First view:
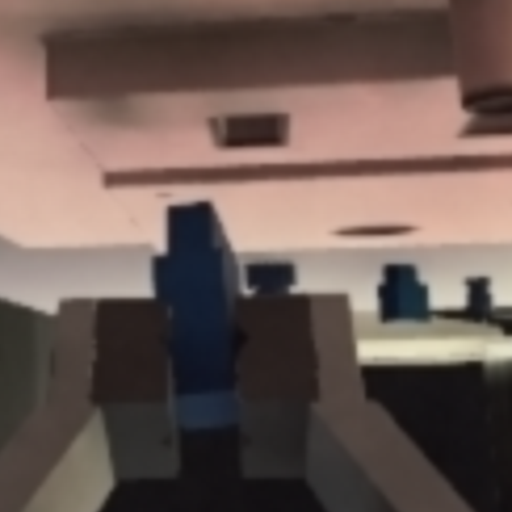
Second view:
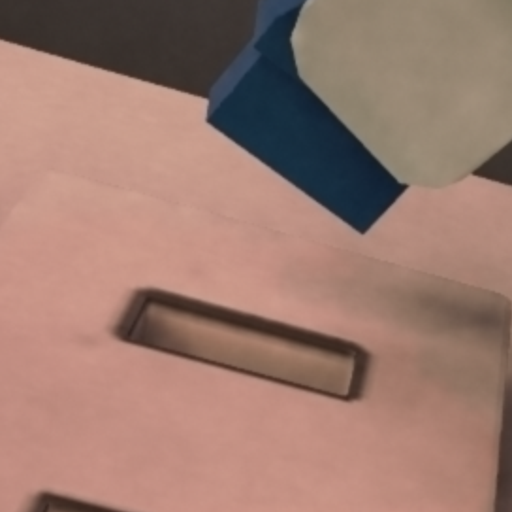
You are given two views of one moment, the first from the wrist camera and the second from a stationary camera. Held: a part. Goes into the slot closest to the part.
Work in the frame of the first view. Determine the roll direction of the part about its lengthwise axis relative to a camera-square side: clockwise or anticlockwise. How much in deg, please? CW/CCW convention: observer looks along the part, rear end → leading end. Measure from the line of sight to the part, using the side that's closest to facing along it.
Anticlockwise, 13.4°
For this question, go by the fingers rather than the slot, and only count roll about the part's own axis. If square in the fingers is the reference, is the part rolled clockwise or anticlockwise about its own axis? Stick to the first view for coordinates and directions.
Anticlockwise
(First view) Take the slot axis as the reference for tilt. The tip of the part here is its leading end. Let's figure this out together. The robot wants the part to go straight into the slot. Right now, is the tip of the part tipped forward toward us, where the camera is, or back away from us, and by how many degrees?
Back away from us, 26.4 degrees.
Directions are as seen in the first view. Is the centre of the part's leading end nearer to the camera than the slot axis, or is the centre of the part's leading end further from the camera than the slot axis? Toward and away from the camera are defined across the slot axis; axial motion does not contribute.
Further
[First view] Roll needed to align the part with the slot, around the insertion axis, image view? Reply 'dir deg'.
cw 10.0
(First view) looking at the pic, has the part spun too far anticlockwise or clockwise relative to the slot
anticlockwise
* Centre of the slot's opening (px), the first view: (251, 132)
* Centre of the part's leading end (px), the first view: (204, 238)
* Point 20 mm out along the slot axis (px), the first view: (258, 273)
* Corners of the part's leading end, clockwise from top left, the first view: (165, 206), (211, 199), (240, 267), (198, 273)
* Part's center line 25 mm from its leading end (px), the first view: (209, 404)
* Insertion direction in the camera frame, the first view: [-0.02, -0.97, 0.26]
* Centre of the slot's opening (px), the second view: (245, 344)
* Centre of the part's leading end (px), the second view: (287, 163)
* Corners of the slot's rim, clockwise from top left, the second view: (147, 294), (358, 351), (347, 395), (127, 336)
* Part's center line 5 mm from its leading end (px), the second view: (322, 124)
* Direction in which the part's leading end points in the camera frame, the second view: [-0.66, 0.59, 0.46]
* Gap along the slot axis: 14.8 mm
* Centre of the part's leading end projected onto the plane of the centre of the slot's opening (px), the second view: (254, 307)
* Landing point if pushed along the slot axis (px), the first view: (200, 135)
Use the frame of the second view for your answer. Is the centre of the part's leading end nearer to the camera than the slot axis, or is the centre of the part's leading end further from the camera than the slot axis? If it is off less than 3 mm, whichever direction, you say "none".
Further
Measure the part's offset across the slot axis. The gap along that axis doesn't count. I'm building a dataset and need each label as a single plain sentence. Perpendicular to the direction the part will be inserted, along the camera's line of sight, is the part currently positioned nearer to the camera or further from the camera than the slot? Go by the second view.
It is positioned further from the camera.
